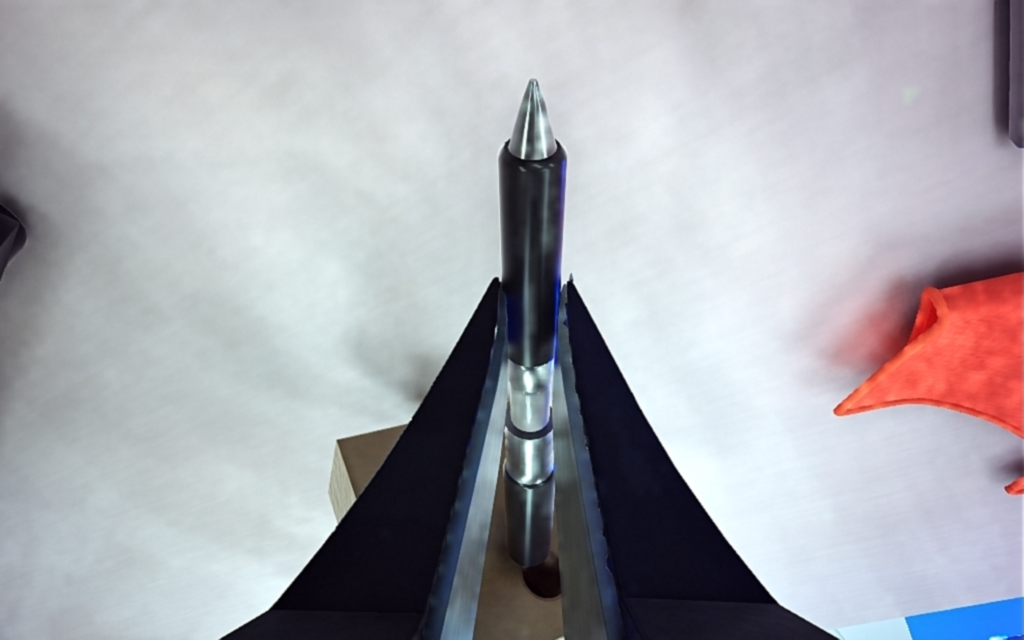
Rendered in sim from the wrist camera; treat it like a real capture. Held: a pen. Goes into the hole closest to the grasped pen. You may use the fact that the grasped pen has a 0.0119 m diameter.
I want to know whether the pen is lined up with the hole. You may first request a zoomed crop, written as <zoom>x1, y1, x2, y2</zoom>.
<zoom>440, 450, 630, 640</zoom>
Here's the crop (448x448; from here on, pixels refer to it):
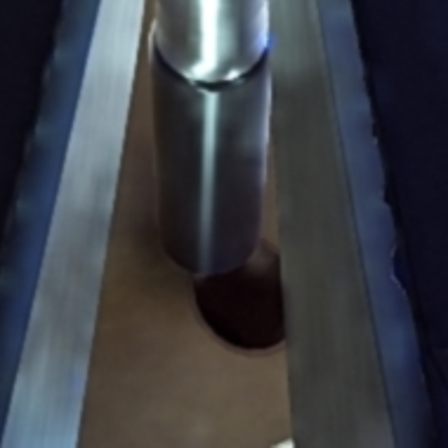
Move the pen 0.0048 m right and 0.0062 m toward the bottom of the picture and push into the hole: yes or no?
No. Tilt the pen's tail end 16° right, pivoting on its leading end. Then make that move, and guide it straight in.
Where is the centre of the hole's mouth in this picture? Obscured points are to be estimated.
(247, 293)
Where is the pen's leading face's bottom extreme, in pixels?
(210, 280)
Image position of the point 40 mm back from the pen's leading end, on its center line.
(211, 33)
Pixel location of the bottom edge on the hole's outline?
(249, 350)
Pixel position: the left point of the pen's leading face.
(156, 229)
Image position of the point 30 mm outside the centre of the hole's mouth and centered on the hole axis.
(339, 168)
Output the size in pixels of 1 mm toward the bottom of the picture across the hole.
8.8
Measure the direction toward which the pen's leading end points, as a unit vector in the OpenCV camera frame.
[0.01, 0.71, 0.71]
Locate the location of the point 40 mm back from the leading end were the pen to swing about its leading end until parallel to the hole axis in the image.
(328, 45)
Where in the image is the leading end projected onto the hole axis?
(251, 287)
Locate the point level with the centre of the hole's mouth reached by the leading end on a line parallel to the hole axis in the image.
(205, 235)
